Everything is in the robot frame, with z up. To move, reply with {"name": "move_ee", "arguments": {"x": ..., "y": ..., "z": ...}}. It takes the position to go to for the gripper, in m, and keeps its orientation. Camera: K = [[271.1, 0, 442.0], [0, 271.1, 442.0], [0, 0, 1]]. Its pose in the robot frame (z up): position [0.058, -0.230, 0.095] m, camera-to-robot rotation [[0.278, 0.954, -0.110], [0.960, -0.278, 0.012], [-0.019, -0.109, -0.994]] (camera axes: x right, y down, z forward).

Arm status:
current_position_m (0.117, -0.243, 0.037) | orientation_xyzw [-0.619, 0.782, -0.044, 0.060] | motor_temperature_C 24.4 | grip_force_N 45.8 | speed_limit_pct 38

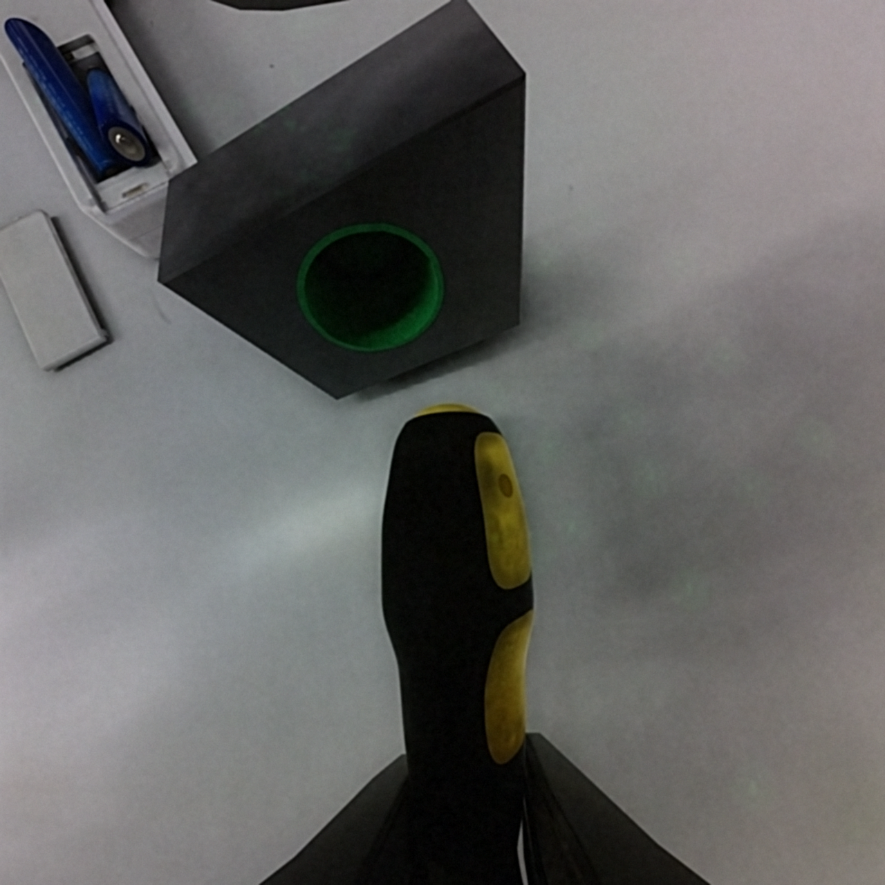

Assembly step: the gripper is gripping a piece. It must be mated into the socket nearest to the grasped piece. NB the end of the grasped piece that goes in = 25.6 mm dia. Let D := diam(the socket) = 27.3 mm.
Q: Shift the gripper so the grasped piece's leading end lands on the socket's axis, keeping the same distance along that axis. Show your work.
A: Now at (0.117, -0.243, 0.037)
Move by (-0.001, -0.008, 0.004)
x: 0.117 - 0.001 = 0.116
y: -0.243 - 0.008 = -0.251
z: 0.037 + 0.004 = 0.041
Answer: {"name": "move_ee", "arguments": {"x": 0.116, "y": -0.251, "z": 0.041}}

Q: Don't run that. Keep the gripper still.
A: {"name": "move_ee", "arguments": {"x": 0.117, "y": -0.243, "z": 0.037}}
